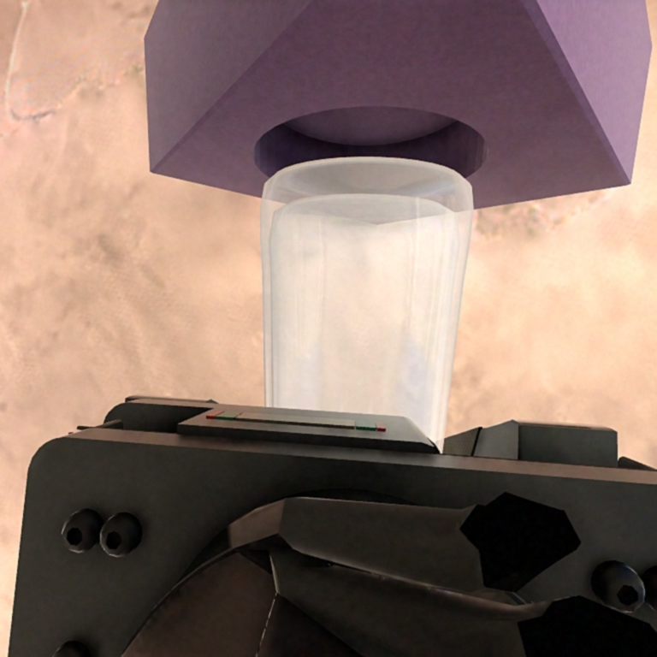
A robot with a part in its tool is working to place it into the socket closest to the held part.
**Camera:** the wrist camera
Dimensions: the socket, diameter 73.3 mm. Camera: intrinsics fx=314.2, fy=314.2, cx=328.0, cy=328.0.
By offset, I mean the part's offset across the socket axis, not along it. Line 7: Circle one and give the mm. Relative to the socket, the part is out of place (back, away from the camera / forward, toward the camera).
Back, away from the camera, 4 mm
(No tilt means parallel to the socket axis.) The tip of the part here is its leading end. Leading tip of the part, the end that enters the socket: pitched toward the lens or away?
Toward the lens
